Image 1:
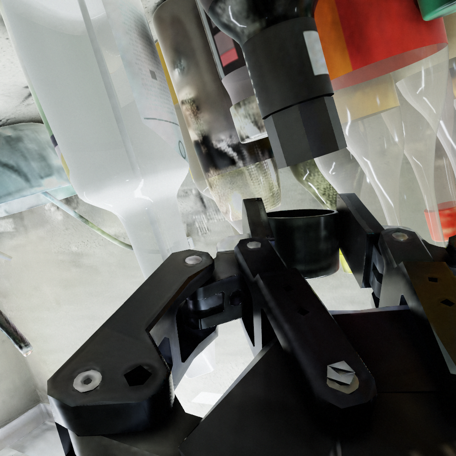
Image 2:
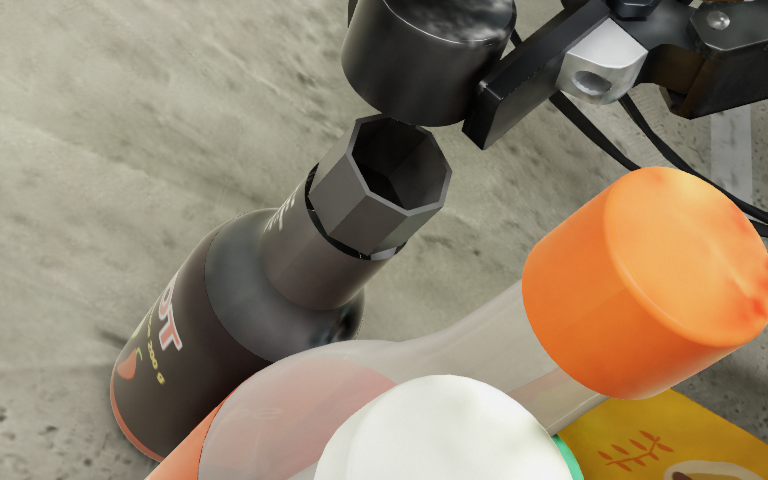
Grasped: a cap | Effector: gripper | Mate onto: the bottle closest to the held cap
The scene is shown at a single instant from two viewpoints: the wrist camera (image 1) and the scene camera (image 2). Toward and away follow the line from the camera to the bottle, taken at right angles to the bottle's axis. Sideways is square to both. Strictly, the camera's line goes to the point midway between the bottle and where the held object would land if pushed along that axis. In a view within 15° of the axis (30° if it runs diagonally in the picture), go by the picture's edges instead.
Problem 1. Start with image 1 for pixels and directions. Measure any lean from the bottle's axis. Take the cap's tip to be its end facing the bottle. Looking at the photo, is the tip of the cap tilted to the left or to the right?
To the right.

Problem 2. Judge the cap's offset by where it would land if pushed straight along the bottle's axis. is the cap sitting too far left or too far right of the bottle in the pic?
too far left

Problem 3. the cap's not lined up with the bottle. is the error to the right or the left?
to the left

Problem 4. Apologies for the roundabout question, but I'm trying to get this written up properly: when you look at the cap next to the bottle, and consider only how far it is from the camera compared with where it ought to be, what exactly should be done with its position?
Move it farther from the camera
